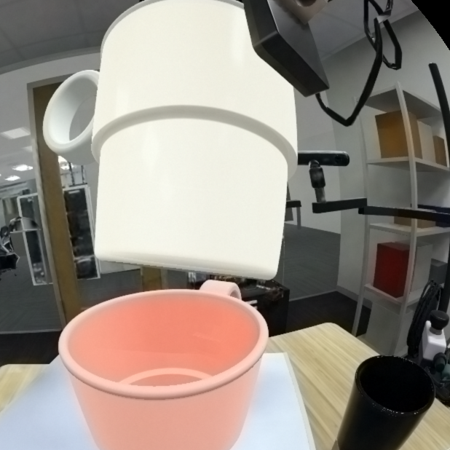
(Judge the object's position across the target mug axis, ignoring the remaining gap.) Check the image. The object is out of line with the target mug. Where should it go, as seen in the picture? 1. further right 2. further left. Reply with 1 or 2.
2
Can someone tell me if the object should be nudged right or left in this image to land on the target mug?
It should be nudged left.
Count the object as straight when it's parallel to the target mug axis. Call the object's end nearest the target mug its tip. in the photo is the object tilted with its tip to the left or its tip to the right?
left
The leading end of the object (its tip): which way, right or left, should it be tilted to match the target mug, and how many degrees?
Right, 10.9°
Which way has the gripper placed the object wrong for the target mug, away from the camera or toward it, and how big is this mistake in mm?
Toward the camera, 5 mm.
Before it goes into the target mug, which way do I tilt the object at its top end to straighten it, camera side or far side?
Camera side
